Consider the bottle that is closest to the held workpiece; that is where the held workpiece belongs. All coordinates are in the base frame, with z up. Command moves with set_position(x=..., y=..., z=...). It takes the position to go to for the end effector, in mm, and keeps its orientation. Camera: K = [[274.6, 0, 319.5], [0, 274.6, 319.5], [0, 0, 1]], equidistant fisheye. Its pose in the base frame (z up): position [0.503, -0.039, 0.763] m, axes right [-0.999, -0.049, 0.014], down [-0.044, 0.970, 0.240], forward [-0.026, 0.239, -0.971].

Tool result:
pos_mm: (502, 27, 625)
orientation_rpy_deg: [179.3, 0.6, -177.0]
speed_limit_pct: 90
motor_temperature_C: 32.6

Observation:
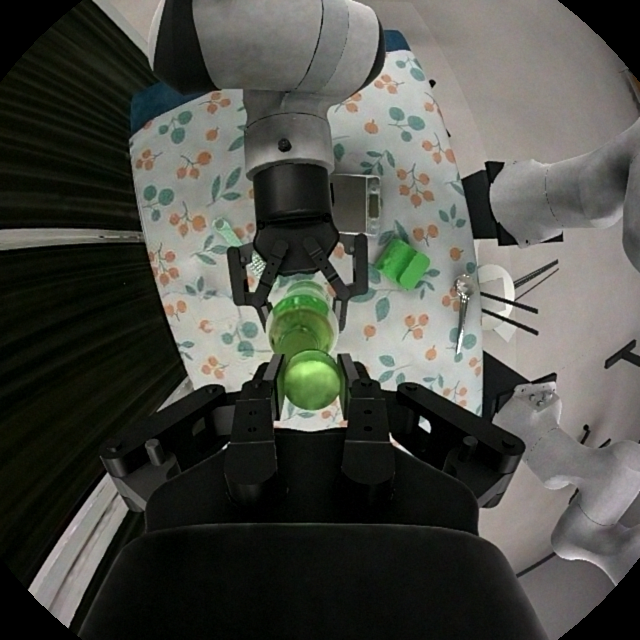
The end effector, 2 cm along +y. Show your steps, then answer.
Now at (502, 27, 625)
Move by (0, 20, 0)
x: 502 + 0 = 502
y: 27 + 20 = 47
z: 625 + 0 = 625
Answer: set_position(x=502, y=47, z=625)

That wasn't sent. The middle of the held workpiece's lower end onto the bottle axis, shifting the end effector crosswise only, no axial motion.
set_position(x=511, y=27, z=625)

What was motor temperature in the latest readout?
32.6 C
